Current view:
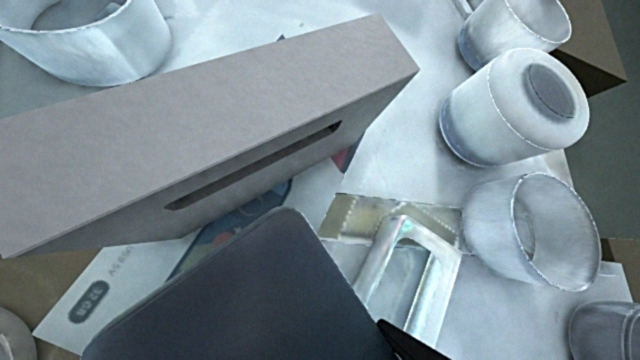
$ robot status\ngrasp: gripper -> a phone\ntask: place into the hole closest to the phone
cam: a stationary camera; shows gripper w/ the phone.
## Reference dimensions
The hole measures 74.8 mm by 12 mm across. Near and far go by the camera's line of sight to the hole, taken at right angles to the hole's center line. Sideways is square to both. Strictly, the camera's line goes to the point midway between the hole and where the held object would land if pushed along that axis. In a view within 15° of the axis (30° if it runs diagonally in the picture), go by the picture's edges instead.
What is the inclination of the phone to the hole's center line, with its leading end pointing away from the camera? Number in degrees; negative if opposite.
-11.6

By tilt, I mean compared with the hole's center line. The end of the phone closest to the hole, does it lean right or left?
It leans left.

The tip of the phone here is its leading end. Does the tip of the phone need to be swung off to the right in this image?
Yes.

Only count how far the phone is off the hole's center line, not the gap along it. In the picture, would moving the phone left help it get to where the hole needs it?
No

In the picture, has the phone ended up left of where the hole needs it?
Yes

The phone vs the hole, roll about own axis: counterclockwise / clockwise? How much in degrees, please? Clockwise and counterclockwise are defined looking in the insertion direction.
Clockwise, 1.3°
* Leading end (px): (201, 259)
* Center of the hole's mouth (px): (267, 161)
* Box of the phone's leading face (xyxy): [81, 202, 281, 343]
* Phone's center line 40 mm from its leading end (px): (270, 347)
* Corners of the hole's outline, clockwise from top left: (159, 208), (343, 118), (335, 131), (178, 211)
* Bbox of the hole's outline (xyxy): [159, 118, 343, 211]
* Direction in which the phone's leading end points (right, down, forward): [-0.53, -0.84, -0.13]
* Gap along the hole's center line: 21 mm
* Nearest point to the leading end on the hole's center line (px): (293, 204)
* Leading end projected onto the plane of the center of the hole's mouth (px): (172, 205)
